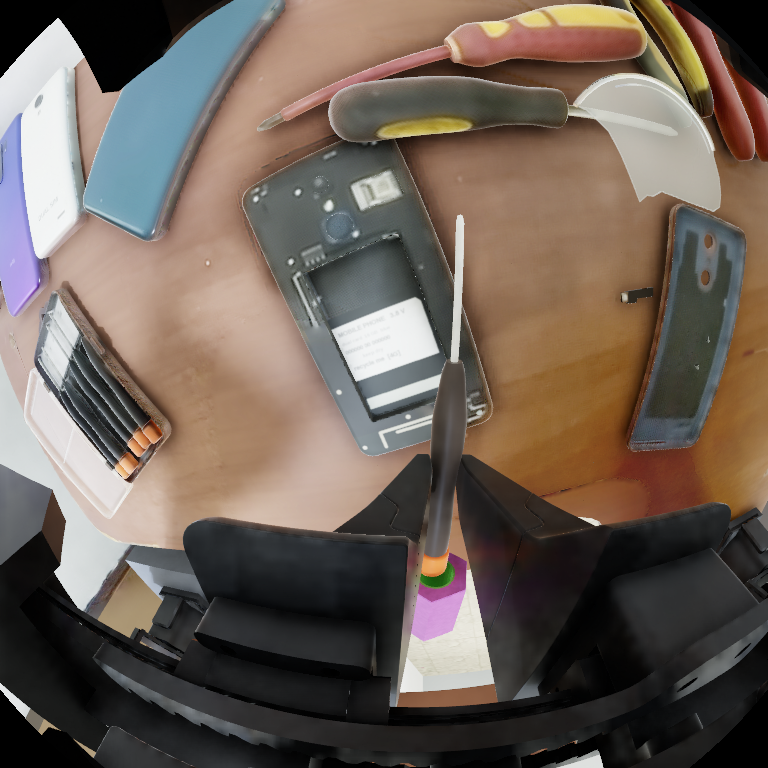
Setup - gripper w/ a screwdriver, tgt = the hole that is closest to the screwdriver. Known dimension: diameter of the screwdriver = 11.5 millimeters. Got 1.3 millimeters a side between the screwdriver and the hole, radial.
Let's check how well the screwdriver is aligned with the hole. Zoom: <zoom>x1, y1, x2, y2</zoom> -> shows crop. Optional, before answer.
<zoom>370, 500, 480, 610</zoom>
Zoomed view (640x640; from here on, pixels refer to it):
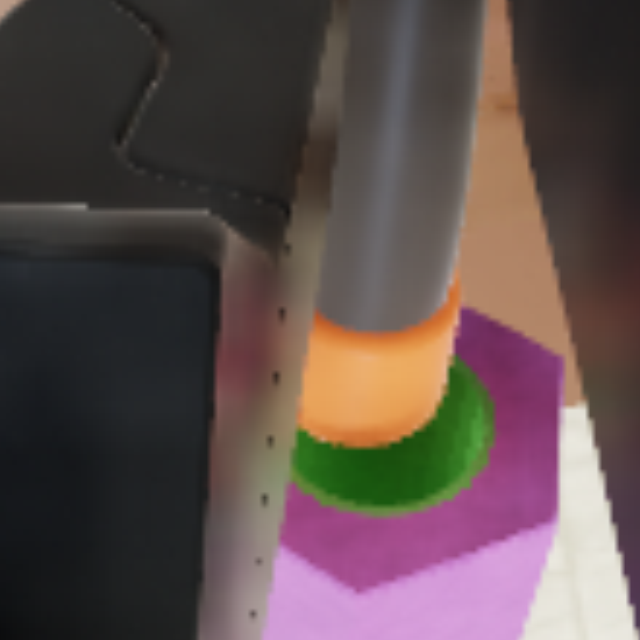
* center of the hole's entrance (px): (380,421)
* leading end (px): (357,389)
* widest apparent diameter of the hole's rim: 210 px
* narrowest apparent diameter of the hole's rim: 165 px
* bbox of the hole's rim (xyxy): [274, 340, 484, 506]
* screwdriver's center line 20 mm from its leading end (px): (385,200)
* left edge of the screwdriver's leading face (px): (273,378)
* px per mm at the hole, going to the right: 14.8
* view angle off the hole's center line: 35°
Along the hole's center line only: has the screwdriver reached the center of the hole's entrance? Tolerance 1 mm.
yes
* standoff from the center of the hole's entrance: 0 mm
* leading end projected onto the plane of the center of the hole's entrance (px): (357,392)
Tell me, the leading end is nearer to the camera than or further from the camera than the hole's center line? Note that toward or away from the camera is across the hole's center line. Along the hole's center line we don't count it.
further
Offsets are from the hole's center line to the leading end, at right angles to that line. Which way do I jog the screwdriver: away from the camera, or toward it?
toward
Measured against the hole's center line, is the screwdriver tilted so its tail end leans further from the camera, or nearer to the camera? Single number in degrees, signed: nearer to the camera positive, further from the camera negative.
-2
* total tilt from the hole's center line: 2°
